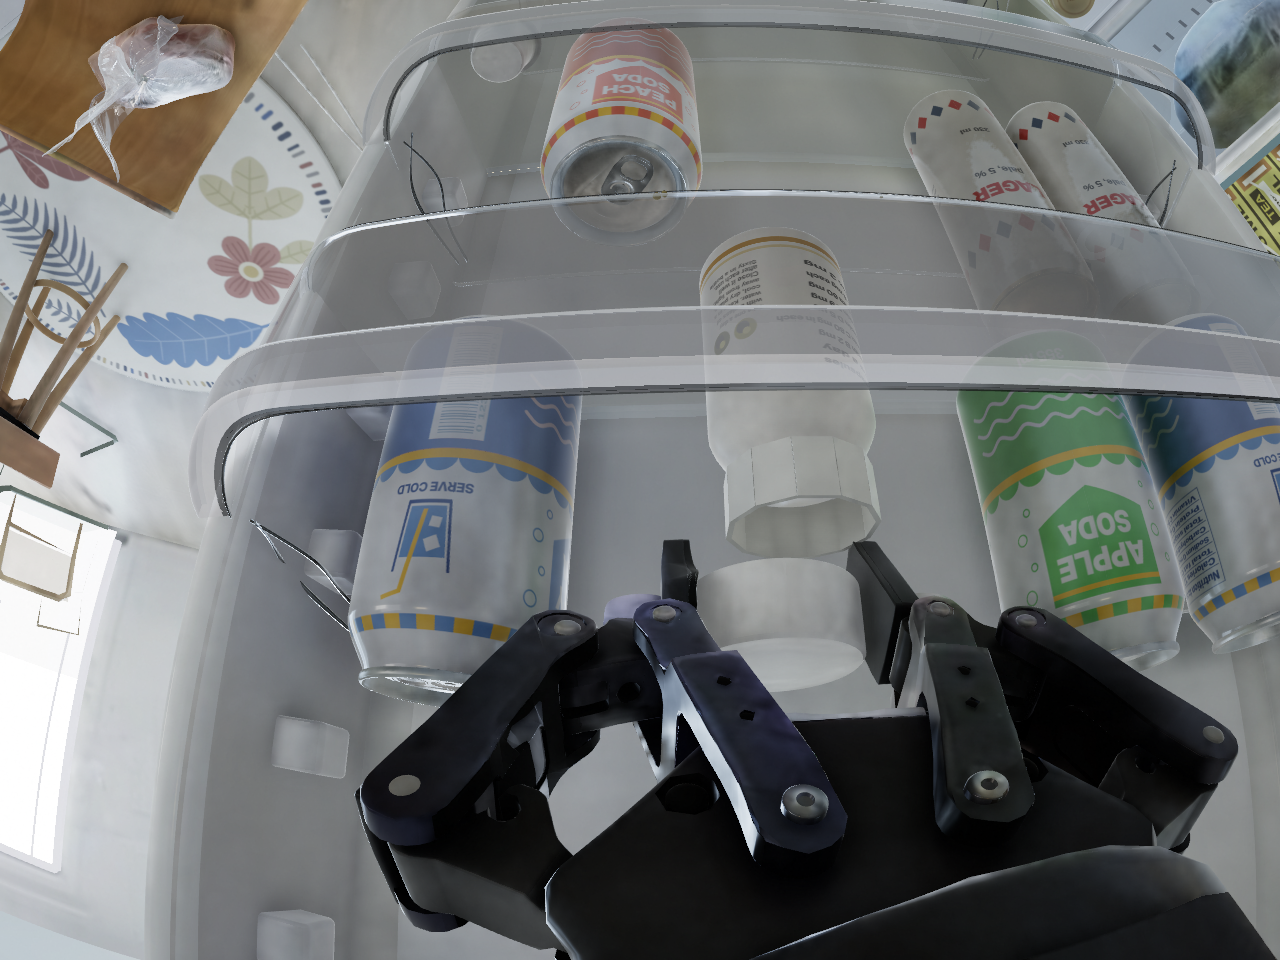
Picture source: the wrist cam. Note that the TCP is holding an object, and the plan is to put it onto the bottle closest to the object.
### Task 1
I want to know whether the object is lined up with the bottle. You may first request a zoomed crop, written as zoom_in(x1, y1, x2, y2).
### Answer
zoom_in(660, 430, 1000, 770)
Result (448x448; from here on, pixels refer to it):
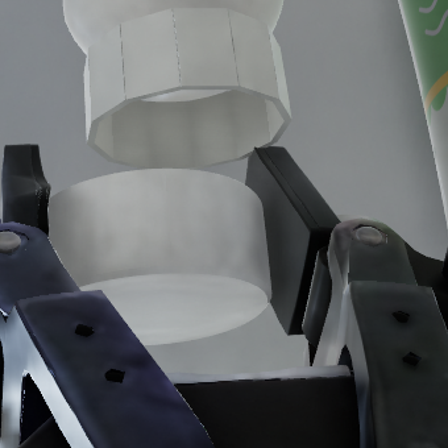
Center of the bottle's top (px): [189, 133]
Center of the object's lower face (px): [147, 221]
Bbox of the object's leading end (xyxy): [31, 167, 262, 263]
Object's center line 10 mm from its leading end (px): [150, 270]
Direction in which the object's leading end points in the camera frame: [0.03, -0.82, 0.57]
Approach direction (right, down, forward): [0.02, -0.88, 0.47]
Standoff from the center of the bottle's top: 12.6 mm
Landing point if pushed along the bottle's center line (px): [143, 159]
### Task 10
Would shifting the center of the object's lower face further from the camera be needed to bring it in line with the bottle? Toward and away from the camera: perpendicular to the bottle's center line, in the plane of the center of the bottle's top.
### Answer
No
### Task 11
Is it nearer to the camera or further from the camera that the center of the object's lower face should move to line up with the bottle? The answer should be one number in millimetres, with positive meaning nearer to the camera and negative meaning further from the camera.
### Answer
11.4
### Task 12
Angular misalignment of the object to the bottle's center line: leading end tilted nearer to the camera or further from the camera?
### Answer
Further
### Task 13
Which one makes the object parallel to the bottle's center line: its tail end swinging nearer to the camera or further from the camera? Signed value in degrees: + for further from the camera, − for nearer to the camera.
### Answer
6
